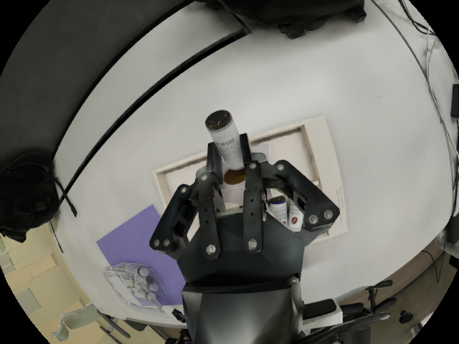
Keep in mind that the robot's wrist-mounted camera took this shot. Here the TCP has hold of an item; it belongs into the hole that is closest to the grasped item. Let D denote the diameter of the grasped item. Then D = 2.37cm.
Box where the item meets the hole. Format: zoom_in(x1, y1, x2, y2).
zoom_in(190, 90, 310, 210)
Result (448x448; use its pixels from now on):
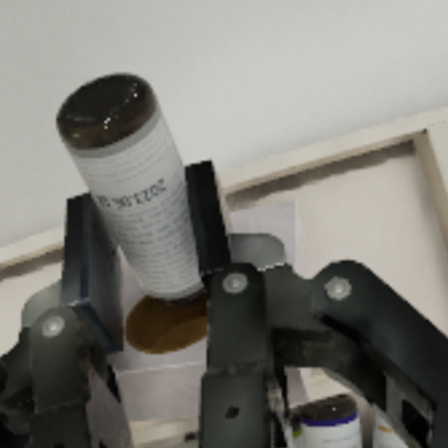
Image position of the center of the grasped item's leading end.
[186, 285]
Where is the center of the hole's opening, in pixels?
[174, 314]
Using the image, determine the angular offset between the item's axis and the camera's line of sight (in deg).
41
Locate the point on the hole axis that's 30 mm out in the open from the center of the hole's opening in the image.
[136, 234]
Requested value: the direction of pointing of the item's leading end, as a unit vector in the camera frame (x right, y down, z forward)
[0.32, 0.57, 0.75]
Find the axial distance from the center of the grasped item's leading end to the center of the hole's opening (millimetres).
5.8
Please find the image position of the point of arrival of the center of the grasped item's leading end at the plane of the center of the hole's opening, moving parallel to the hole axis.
[192, 299]
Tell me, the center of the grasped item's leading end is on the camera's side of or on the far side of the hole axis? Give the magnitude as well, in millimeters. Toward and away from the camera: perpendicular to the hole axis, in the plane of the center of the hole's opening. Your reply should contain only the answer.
2.7 mm to the far side
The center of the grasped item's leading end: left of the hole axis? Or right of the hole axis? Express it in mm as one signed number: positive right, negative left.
6.7
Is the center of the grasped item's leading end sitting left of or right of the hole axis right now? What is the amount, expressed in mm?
6.7 mm right
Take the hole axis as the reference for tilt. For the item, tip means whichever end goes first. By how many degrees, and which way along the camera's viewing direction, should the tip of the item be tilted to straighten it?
13° toward the camera
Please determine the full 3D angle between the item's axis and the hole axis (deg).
13
